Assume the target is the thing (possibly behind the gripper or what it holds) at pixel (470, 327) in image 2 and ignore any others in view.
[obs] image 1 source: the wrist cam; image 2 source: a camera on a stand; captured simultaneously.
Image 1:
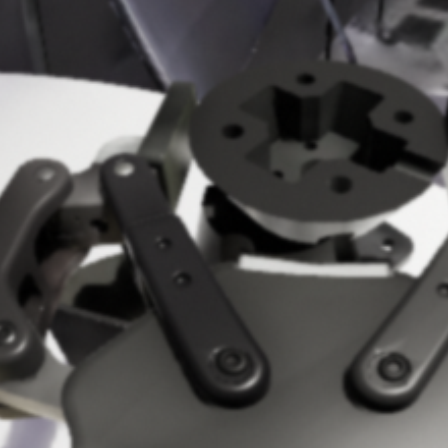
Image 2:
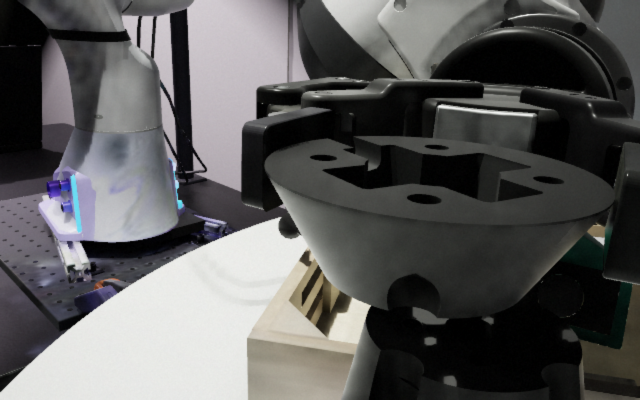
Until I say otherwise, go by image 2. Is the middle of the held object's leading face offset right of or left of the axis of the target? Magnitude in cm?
Left, 1.24 cm
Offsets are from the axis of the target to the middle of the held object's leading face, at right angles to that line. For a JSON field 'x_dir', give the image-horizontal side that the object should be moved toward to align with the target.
right
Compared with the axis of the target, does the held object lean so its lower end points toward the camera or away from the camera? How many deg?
Toward, 1 degree
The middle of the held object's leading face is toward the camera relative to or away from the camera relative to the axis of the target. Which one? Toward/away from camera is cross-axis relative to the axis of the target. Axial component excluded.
Away
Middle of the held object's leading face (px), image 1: (317, 186)
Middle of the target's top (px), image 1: (275, 200)
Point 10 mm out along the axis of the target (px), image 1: (275, 177)
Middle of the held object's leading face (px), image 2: (421, 269)
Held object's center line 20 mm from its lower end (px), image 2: (429, 188)
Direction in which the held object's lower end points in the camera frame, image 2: [-0.05, 0.95, 0.29]
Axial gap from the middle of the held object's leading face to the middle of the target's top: 1.01 cm
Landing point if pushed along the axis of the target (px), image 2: (417, 308)
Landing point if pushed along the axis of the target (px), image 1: (315, 209)
